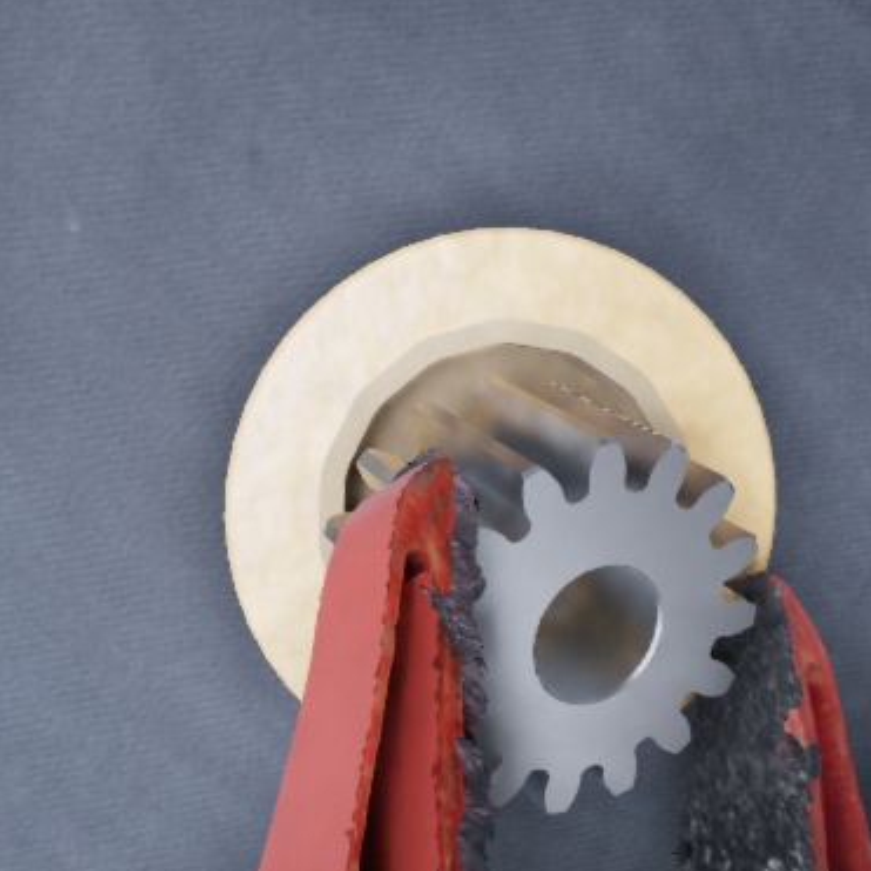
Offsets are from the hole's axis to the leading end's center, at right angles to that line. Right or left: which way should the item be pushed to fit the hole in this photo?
It should be pushed to the right.

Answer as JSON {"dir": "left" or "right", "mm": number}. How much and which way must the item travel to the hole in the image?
{"dir": "right", "mm": 5.5}

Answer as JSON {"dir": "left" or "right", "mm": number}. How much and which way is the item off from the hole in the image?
{"dir": "left", "mm": 5.5}

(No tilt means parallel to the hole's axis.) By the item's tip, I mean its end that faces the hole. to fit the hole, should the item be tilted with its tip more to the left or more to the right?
right

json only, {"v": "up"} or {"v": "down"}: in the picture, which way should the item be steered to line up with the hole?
{"v": "up"}

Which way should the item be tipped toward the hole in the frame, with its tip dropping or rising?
dropping

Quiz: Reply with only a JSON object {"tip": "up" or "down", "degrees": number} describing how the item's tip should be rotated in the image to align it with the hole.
{"tip": "down", "degrees": 13}
